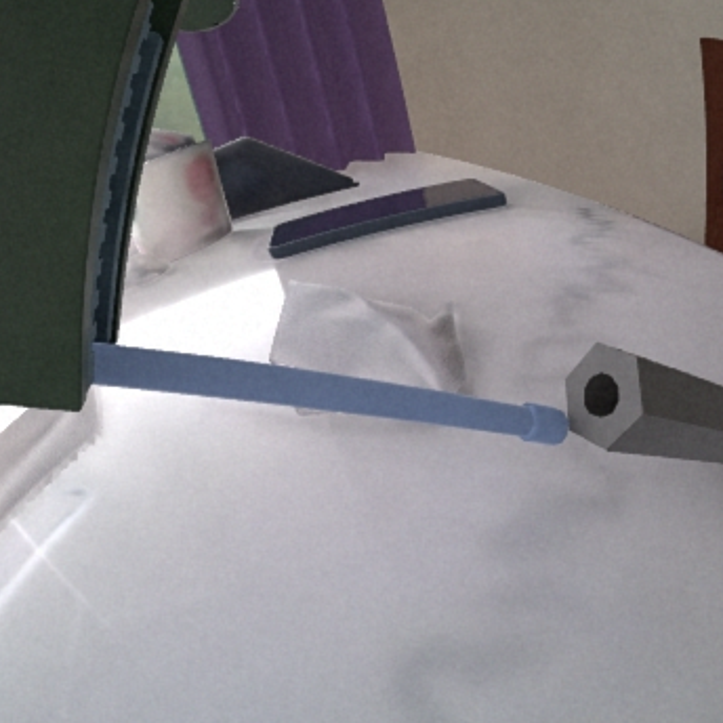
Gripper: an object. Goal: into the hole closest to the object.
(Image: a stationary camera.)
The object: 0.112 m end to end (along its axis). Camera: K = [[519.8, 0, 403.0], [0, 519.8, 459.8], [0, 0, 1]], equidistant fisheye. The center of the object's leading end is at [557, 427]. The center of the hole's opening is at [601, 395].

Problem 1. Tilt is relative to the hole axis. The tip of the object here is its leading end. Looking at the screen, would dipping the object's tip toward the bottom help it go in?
No
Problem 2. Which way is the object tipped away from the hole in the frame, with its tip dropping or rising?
dropping
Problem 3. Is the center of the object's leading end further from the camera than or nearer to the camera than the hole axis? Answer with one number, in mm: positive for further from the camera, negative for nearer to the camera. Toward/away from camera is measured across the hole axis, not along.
8.4
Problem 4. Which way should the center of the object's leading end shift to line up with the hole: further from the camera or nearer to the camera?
Nearer
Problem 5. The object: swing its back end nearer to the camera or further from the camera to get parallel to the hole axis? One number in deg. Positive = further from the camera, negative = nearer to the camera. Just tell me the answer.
-5
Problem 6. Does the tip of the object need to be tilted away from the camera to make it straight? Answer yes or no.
yes
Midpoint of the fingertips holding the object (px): [23, 358]
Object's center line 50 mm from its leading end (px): [280, 378]
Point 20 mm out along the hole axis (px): [514, 377]
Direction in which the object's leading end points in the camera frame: [0.90, 0.11, 0.41]
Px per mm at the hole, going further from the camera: 4.4
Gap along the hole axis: 0.9 mm
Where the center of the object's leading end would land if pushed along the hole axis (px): [561, 427]
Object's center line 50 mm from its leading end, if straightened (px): [284, 396]
